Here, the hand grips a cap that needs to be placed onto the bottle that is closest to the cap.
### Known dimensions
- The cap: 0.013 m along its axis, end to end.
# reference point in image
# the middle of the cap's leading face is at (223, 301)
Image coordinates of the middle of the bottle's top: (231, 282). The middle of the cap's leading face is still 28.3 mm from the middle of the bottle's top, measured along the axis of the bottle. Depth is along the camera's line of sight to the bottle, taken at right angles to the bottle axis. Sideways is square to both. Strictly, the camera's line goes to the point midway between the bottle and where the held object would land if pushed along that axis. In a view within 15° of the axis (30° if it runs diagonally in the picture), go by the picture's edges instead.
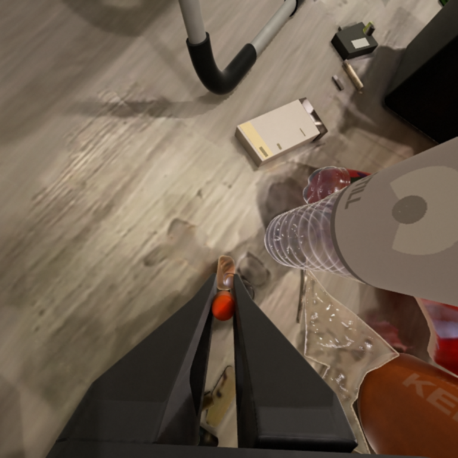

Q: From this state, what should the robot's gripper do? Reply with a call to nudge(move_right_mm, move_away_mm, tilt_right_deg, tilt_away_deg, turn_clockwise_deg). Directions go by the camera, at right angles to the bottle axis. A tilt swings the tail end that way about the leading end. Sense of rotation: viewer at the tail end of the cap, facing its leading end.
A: nudge(10.4, 0.5, 4, 8, 0)
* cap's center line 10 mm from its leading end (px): (223, 306)
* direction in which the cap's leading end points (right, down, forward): [-0.02, 0.21, 0.98]
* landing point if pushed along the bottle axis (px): (219, 288)
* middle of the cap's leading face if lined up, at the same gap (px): (239, 293)
